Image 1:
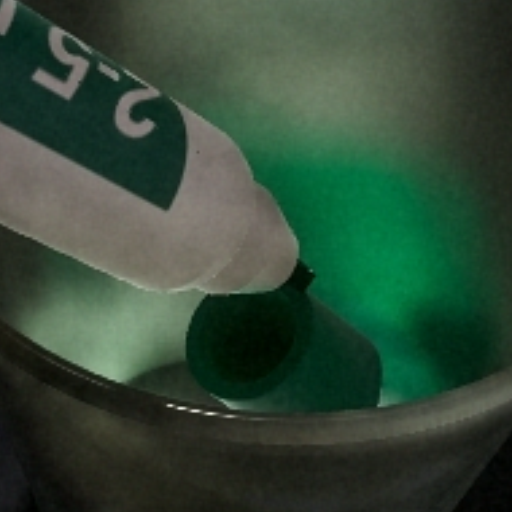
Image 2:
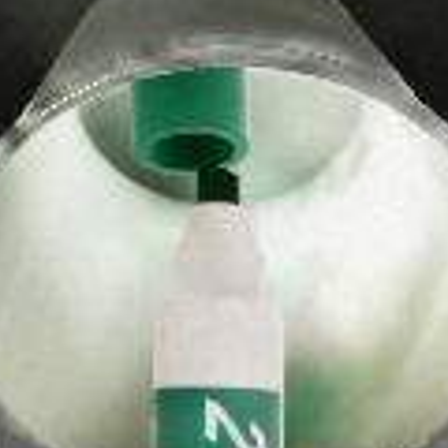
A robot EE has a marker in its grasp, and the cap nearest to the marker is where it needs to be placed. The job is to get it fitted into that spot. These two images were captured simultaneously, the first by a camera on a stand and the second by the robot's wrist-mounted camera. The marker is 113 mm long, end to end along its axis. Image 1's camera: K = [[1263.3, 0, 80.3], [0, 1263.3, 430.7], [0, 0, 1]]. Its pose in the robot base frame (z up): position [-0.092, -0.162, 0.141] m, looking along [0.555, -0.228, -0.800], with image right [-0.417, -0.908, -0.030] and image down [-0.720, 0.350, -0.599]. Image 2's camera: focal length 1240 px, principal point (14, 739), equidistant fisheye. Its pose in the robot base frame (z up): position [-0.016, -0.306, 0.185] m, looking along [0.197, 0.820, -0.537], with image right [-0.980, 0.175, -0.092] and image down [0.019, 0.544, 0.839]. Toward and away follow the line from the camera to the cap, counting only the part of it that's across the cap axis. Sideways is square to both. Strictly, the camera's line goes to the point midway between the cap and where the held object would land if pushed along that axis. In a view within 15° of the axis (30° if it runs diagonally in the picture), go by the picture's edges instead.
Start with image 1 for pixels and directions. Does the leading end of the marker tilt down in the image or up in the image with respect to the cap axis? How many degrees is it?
10° up

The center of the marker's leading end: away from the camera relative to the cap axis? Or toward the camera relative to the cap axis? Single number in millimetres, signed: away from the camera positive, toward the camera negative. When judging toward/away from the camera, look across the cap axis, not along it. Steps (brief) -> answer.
Image 1: leading end at (302, 276), cap at (246, 333)
Image 2: leading end at (214, 161), cap at (191, 152)
Let g be the gap along the axis, d the offset away from image 1's camera, and s the offset downward in image 1
s ≈ -8.8 mm
In image 1 it looks -0.8 mm out along the axis: 0.56 g + 0.83 d + 0.04 s = -0.8
In image 2 it looks 1.4 mm out along the axis: 0.9 g + 0.08 d + 0.42 s = 1.4
Solving: g = 6.1 mm, d = -4.6 mm
Answer: -4.6

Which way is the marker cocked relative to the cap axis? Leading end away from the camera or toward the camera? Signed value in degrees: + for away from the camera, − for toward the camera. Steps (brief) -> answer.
Leading end at (302, 276)
30 mm back along its center line: (118, 175)
If it were straight, that would be at (169, 145)
The difference has a component of 23.7 px away from the camera
At about 8.1 px/mm, that's 23.7 / 8.1 = 2.9 mm
Its rear end leans asin(2.9 / 30) = 6° that way, so its leading end points toward the camera
Answer: -6

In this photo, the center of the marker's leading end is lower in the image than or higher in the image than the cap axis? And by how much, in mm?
8.8 mm higher
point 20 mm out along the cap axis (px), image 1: (162, 264)
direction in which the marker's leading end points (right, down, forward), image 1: [0.69, 0.23, 0.69]
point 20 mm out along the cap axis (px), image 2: (200, 283)
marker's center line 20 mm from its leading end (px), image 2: (214, 309)
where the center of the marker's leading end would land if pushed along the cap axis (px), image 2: (211, 121)
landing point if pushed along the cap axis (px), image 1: (324, 297)

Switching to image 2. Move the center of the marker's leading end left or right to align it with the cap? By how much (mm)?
2.9 mm left
